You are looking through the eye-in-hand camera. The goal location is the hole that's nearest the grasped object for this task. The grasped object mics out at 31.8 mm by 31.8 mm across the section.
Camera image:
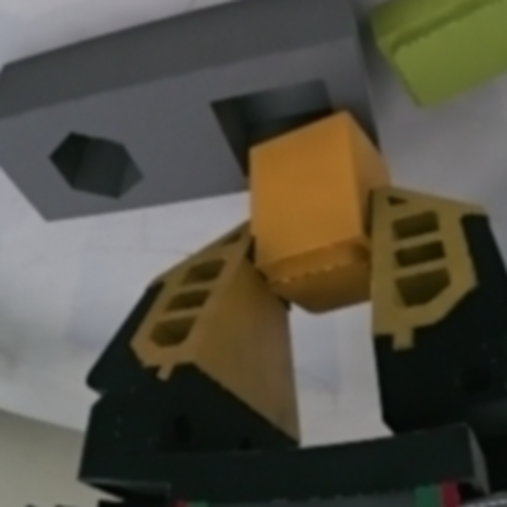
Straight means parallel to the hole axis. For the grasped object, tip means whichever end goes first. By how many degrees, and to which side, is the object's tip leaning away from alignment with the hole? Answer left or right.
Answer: 2 degrees, left

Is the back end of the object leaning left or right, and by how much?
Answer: Right, 2°

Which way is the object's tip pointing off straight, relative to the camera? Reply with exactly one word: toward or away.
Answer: toward

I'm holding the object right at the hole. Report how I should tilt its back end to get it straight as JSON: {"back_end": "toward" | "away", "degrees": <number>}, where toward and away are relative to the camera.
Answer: {"back_end": "toward", "degrees": 7}

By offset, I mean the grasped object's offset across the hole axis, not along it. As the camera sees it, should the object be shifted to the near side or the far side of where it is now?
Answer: the near side

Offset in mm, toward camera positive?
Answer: -7.2 mm

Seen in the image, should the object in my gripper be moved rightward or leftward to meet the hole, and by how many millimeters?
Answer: Leftward, 12.0 mm

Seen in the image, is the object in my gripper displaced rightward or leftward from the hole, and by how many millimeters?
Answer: Rightward, 12.0 mm

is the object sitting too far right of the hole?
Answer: yes

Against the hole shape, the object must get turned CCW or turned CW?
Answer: CW

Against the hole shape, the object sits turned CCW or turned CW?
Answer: CCW
